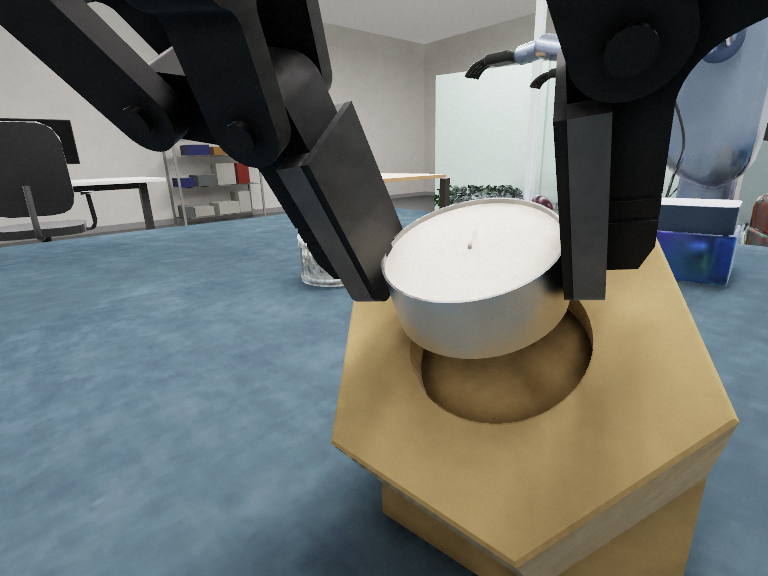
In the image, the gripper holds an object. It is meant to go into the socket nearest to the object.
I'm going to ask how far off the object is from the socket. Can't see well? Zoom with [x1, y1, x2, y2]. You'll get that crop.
[270, 140, 660, 530]
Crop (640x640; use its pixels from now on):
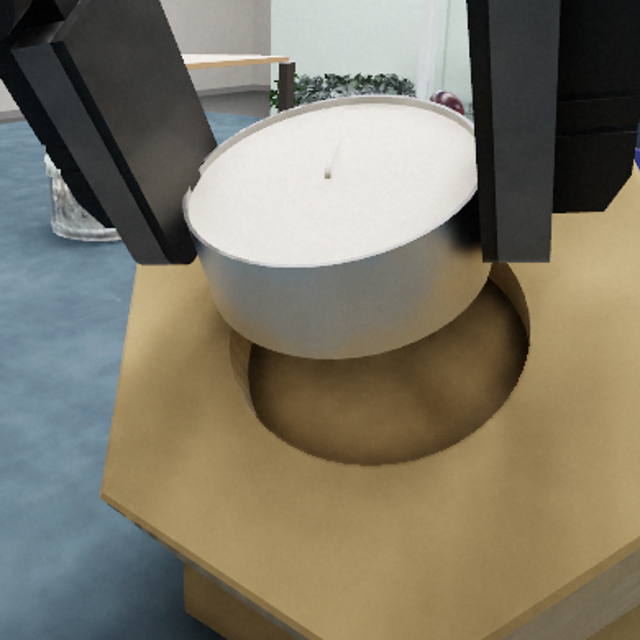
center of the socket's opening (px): (367, 323)
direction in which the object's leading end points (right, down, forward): [0.29, 0.77, 0.57]
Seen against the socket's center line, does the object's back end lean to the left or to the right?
right
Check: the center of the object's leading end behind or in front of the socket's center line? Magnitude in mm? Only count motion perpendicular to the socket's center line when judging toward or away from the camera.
7.0 mm behind
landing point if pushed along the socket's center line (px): (353, 284)
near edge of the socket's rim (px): (415, 460)
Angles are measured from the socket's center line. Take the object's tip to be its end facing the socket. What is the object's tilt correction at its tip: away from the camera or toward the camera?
The tip needs 12° away from the camera.
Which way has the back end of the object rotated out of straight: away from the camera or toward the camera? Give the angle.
Away from the camera, 12°
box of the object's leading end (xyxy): [212, 180, 492, 361]
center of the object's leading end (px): (344, 258)
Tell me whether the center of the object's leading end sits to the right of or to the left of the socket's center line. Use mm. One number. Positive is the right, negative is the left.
-0.2
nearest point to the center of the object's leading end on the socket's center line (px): (358, 297)
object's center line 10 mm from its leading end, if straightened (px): (328, 212)
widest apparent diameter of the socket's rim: 302 px
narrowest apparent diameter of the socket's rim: 253 px
